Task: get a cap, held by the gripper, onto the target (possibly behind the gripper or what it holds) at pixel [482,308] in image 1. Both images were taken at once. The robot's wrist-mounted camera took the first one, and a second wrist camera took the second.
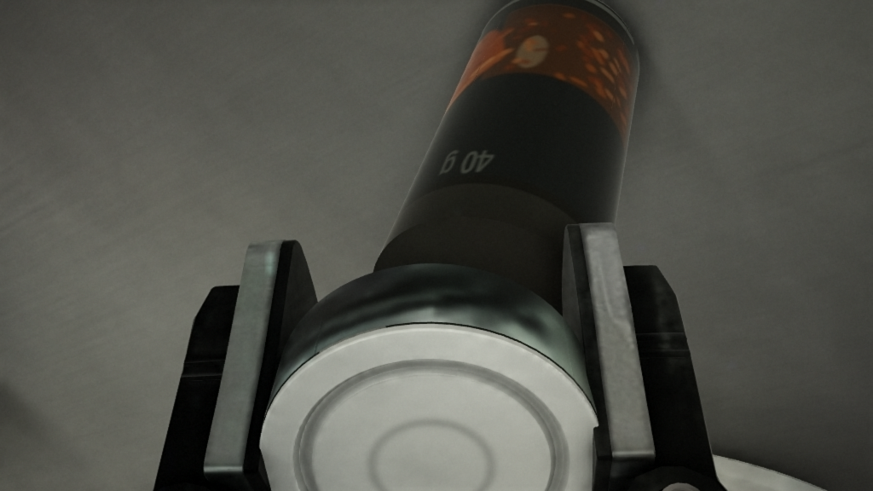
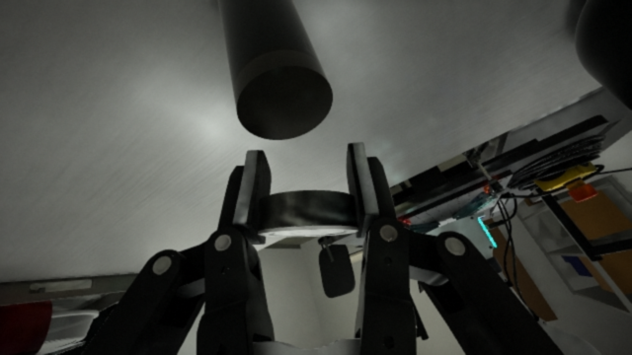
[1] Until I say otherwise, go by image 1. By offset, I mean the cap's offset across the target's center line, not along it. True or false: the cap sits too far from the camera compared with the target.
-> False

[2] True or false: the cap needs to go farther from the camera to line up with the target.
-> True

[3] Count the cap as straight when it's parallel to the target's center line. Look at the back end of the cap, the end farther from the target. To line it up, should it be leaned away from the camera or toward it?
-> Away

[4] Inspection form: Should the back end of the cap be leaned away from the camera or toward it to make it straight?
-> The back end should be leaned 13° away from the camera.

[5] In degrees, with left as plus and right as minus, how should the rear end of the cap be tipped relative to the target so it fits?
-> +11°
